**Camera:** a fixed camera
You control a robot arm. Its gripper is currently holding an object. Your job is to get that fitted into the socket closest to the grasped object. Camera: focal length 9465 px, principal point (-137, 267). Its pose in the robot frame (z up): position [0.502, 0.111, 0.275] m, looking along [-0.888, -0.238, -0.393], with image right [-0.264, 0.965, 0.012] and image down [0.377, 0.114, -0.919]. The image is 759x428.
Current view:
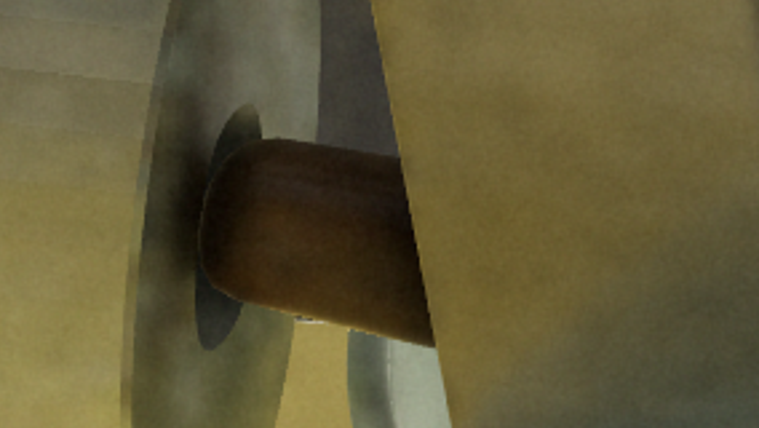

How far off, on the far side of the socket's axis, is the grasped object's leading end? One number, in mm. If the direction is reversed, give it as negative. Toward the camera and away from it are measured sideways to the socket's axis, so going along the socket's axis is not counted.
-9.5

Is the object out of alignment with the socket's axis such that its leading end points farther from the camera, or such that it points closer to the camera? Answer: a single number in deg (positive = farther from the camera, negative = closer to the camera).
-2.9

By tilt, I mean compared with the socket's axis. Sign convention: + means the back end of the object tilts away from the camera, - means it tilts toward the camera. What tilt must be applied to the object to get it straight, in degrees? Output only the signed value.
-2.9

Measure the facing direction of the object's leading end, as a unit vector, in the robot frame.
[0.02, -1.00, 0.09]

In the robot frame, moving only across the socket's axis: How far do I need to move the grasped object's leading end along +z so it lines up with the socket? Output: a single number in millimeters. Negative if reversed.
-4.6

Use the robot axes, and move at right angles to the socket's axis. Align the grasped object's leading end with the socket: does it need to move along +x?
No

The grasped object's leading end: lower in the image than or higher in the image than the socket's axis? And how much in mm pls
Higher, 0.9 mm

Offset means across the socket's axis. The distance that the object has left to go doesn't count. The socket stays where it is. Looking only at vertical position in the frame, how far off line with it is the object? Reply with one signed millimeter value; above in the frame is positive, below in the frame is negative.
+0.9 mm

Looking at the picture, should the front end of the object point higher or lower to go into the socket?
lower

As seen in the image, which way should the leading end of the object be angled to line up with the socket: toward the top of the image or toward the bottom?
bottom

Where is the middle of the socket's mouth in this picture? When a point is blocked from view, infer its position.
(229, 226)

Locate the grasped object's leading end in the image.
(208, 210)

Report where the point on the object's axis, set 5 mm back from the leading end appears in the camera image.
(286, 225)

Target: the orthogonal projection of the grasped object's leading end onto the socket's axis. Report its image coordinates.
(237, 227)

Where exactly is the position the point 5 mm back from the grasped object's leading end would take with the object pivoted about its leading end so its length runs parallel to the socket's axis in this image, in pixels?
(286, 219)
